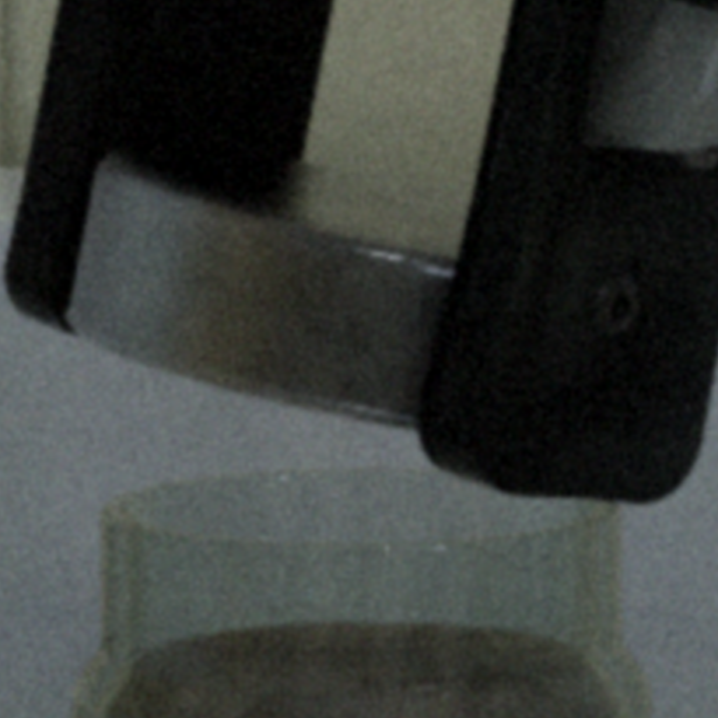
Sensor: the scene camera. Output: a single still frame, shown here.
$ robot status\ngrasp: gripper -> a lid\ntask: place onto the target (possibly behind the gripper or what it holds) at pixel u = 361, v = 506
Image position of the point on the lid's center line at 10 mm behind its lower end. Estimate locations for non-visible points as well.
(385, 248)

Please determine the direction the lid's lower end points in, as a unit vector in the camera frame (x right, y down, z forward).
[-0.20, 0.98, 0.08]

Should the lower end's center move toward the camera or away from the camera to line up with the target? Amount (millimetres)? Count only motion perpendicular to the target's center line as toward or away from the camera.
toward, 0.4 mm

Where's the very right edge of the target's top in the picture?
(623, 504)

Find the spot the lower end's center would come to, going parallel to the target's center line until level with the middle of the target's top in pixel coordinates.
(360, 505)

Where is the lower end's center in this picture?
(359, 379)

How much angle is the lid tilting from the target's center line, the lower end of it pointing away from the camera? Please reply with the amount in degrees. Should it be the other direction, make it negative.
0

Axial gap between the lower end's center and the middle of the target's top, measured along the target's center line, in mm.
9.4 mm

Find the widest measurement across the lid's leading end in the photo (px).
598 px

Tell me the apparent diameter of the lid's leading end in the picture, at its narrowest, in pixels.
80 px

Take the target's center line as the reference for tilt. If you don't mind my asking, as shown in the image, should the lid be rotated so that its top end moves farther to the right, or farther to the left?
Its top end should move 11° farther to the left.
